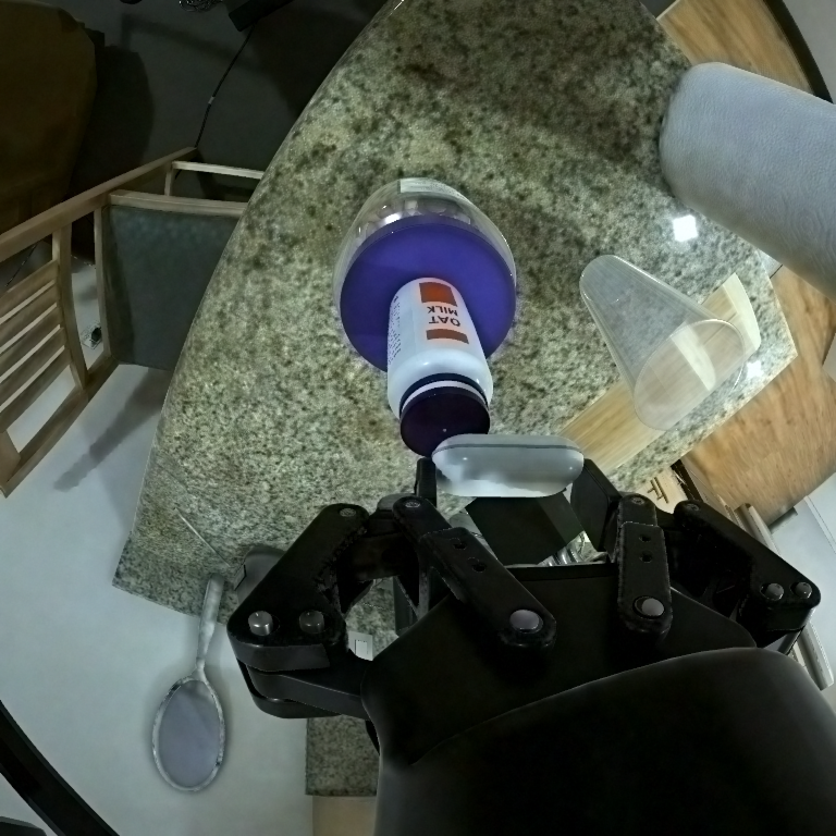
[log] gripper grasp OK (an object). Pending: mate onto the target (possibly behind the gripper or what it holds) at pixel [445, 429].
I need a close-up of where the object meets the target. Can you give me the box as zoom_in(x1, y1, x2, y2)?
zoom_in(330, 250, 630, 550)
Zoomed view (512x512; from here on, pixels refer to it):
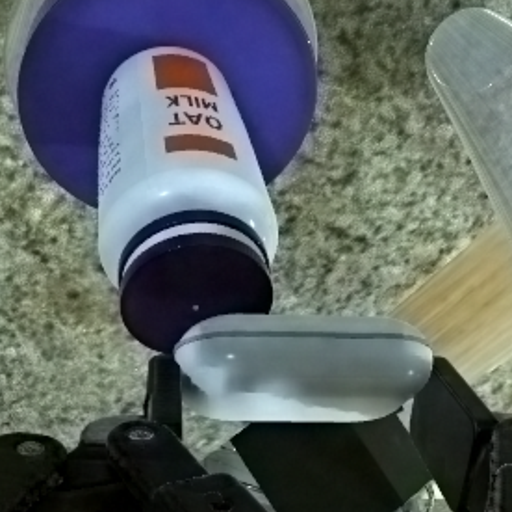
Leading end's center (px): (299, 335)
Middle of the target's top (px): (197, 305)
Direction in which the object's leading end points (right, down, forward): [0.04, -0.93, 0.37]
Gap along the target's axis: 12 mm
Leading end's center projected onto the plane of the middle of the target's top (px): (289, 299)
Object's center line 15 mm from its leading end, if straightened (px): (312, 382)
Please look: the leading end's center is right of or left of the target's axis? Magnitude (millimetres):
Right, 23 mm
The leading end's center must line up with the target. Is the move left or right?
Left
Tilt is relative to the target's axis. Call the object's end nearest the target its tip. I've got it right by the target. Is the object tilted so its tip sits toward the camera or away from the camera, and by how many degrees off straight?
Tip toward the camera, 25°
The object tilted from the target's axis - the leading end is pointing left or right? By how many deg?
Right, 12°
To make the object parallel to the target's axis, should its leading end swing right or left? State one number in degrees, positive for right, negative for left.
-12
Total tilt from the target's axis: 27°
